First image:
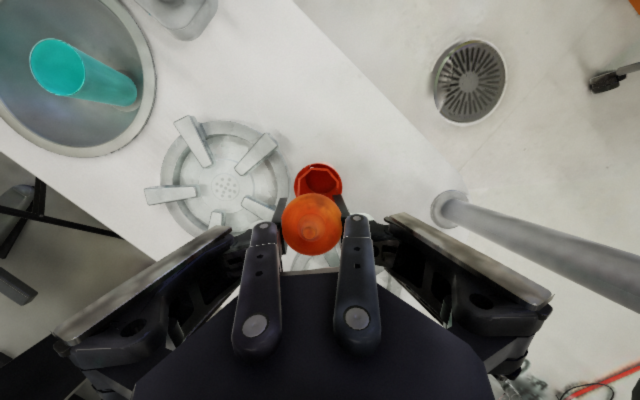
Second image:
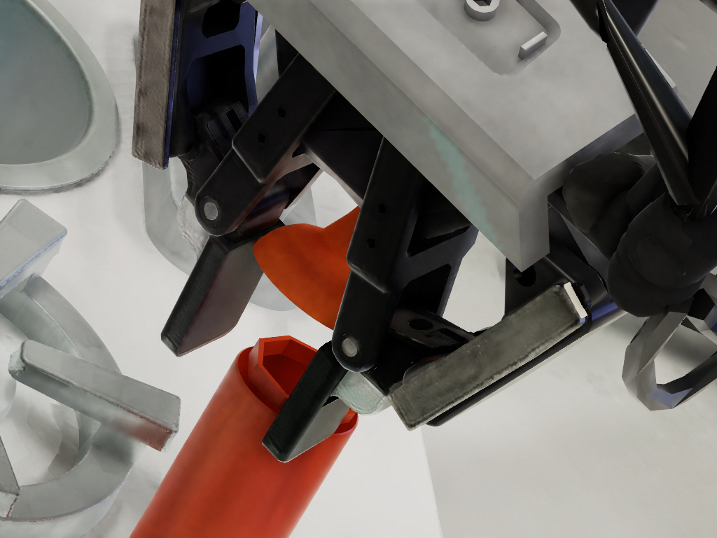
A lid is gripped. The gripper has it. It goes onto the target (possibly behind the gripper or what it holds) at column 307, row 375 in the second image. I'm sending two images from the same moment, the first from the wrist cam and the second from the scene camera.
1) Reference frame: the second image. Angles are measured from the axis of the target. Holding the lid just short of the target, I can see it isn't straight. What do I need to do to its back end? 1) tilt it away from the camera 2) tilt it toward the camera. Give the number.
2

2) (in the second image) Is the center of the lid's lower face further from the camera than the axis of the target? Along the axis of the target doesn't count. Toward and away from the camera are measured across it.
No

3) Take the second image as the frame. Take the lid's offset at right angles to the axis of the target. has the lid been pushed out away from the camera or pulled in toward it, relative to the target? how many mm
pulled in toward the camera, 14 mm

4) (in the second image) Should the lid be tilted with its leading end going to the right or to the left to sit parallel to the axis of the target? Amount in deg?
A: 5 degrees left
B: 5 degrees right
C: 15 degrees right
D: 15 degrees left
B

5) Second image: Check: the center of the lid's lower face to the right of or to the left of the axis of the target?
Left

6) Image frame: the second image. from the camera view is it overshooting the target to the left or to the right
to the left
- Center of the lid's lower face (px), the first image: [312, 224]
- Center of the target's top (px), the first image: [318, 188]
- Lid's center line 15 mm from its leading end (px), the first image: [312, 228]
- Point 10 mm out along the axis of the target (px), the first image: [318, 190]
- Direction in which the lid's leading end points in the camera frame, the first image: [-0.04, -0.02, 1.00]
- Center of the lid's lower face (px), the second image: [313, 291]
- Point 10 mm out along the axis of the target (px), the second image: [328, 346]
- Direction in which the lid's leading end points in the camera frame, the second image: [-0.61, 0.73, 0.30]
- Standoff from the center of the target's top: 27 mm
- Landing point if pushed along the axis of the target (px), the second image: [256, 373]
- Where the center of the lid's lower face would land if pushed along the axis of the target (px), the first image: [312, 212]

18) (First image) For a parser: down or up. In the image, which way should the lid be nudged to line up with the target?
up

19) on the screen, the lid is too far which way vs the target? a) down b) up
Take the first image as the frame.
a
